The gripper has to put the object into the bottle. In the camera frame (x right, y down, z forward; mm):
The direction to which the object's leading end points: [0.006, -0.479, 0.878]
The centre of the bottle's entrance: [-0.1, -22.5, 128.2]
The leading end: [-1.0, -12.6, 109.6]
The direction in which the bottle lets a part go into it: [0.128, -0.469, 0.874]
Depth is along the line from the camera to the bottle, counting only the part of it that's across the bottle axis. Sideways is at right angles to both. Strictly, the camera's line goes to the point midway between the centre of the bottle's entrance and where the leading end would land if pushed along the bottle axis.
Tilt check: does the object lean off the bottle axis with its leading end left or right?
Left
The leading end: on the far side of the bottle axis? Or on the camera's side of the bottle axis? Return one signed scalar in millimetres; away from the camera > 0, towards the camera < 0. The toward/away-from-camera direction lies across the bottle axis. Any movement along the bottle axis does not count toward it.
-0.7
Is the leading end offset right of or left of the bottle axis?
Right
